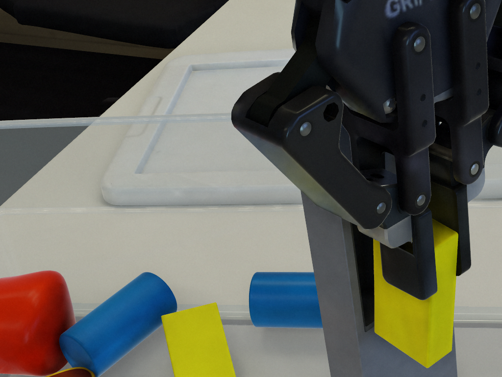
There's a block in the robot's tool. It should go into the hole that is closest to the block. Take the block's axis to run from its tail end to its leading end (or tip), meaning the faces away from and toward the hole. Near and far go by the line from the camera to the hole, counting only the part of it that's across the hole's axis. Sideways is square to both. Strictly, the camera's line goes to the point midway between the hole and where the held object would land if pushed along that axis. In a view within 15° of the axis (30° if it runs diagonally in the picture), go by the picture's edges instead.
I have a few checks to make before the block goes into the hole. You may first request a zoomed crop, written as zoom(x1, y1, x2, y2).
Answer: zoom(220, 127, 470, 377)
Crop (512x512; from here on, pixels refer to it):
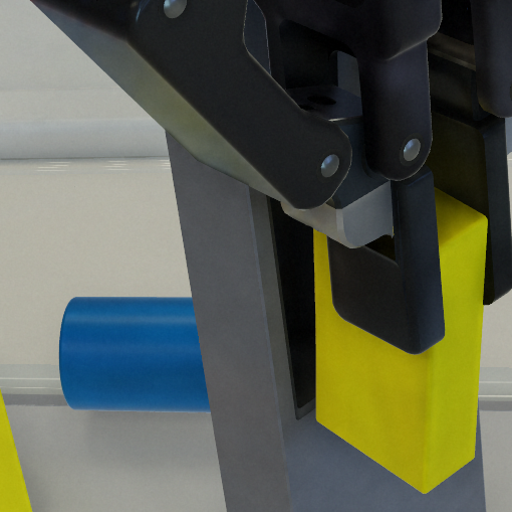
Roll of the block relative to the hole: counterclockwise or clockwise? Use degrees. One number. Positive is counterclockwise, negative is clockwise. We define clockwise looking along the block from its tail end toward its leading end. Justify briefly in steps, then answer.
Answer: Across its leading end, its midline runs from (312, 307) to (366, 271)
Matched to the hole, that would run from (312, 308) to (366, 270)
So it's rolled about 2° clockwise
Final answer: -2
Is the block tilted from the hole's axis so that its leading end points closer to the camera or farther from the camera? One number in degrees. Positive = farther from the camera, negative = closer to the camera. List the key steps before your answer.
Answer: Leading end at (339, 289)
20 mm back along its center line: (418, 339)
If it were straight, that would be at (418, 332)
The difference has a component of 4.0 px farther from the camera
At about 3.06 px/mm, that's 4.0 / 3.06 = 1.3 mm
Its tail end leans asin(1.3 / 20) = 4° that way, so its leading end points closer to the camera
Final answer: -4
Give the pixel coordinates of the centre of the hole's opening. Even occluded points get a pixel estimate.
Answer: (316, 260)
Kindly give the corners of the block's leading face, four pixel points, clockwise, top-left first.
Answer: (310, 182), (367, 147), (366, 385), (314, 421)
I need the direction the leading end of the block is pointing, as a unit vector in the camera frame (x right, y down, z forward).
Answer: [-0.64, -0.41, 0.65]
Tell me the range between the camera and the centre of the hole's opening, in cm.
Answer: 40.5 cm
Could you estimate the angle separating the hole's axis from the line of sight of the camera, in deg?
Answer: 53 degrees
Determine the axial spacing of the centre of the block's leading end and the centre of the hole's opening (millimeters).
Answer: 8.1 mm
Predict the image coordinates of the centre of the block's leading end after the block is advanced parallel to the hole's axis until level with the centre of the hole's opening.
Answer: (309, 272)
